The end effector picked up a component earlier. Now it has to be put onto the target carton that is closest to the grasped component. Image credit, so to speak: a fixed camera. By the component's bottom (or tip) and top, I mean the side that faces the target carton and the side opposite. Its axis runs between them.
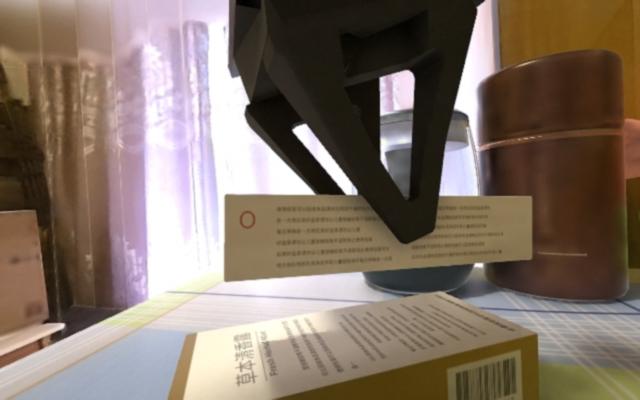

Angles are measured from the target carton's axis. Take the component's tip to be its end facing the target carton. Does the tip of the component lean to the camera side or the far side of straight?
It leans to the camera side, by 1.7°.
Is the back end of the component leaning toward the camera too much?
No
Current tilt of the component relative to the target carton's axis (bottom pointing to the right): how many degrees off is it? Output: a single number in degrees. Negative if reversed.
-2.7
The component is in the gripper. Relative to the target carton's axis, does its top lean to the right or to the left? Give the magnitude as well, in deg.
2.7° right
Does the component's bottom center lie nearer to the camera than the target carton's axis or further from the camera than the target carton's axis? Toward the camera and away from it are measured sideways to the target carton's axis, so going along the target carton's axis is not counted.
nearer
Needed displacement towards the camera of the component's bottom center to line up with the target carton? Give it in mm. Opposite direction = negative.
-3
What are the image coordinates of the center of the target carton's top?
[352, 333]
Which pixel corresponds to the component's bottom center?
[380, 259]
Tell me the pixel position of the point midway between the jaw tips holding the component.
[389, 234]
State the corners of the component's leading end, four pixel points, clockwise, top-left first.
[224, 260], [468, 247], [532, 259], [224, 282]
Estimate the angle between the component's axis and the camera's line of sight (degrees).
79.1
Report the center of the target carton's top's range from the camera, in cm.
14.6 cm
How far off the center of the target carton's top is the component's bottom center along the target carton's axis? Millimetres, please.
33 mm
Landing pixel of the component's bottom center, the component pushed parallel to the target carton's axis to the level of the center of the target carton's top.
[384, 337]
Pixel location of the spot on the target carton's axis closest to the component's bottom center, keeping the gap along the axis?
[348, 259]
